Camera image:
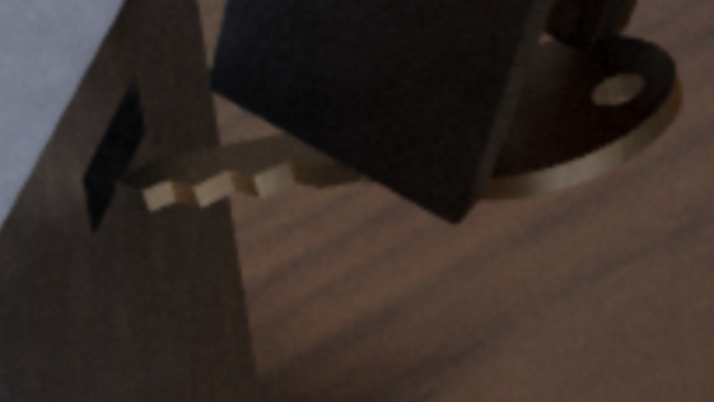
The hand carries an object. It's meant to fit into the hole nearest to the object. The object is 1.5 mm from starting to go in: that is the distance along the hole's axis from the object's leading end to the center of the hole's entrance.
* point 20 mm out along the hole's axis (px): (357, 146)
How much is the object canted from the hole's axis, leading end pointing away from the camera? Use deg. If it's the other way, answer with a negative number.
5.4
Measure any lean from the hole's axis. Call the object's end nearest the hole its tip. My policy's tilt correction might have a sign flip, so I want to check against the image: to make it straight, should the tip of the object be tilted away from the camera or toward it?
The tip should be tilted toward the camera.
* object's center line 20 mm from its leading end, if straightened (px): (366, 184)
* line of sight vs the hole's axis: 73.9°
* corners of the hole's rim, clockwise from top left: (135, 73), (145, 131), (93, 237), (82, 177)
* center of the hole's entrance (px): (115, 153)
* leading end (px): (118, 191)
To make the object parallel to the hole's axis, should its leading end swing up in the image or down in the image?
up
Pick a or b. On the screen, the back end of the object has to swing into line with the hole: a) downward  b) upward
a
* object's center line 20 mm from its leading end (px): (356, 149)
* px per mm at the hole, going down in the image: 12.4
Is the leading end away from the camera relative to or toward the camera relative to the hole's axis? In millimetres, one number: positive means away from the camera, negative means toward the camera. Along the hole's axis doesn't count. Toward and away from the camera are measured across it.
-4.6
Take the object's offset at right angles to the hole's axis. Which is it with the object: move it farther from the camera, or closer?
Move it farther from the camera, 4.6 mm.
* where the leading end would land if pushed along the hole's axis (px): (100, 191)
